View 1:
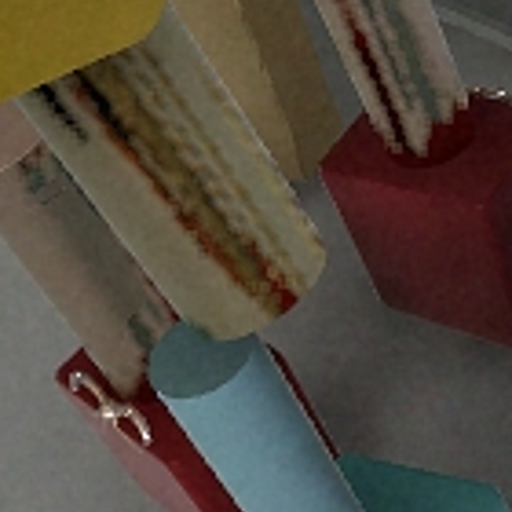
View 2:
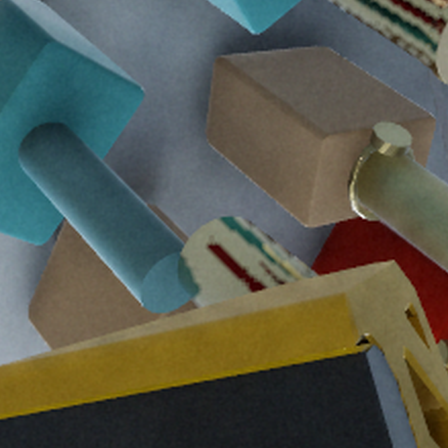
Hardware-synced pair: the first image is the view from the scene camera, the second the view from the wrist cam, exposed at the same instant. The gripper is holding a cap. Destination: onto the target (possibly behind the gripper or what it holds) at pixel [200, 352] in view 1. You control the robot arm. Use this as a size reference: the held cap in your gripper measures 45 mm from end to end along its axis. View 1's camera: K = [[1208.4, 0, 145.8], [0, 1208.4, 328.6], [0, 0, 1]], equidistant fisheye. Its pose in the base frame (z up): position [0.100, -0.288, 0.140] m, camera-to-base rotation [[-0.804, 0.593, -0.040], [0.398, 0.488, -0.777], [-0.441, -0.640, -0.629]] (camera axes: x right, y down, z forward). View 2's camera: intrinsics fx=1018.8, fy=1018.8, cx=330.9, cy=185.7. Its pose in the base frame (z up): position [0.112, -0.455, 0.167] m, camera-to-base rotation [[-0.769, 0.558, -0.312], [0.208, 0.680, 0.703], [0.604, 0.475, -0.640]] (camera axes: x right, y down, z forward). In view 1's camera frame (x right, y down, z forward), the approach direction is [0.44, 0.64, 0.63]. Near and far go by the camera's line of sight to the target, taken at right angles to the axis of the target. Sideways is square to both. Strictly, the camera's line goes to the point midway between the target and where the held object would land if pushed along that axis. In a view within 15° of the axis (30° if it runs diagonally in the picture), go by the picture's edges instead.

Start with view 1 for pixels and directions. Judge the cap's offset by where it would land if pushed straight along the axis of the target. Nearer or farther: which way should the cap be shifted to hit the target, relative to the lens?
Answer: Nearer
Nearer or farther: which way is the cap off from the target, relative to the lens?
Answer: Farther
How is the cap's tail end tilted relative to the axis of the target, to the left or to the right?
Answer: left
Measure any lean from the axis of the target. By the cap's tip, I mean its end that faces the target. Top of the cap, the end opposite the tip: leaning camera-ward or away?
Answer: Away
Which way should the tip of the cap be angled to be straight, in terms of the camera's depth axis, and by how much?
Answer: Away from the camera, 12°
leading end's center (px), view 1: [256, 284]
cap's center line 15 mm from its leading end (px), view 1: [151, 135]
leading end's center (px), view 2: [222, 261]
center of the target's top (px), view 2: [172, 282]
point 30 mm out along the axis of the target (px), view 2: [311, 430]
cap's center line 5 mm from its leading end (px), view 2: [240, 277]
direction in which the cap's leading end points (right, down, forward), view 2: [-0.52, -0.34, 0.78]
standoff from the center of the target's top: 2.1 mm
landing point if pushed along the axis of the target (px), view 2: [213, 252]
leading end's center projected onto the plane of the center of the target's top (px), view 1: [266, 302]
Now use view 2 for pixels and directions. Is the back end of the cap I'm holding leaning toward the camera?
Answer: Yes.
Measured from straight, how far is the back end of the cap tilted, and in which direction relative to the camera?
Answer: 12°, toward the camera
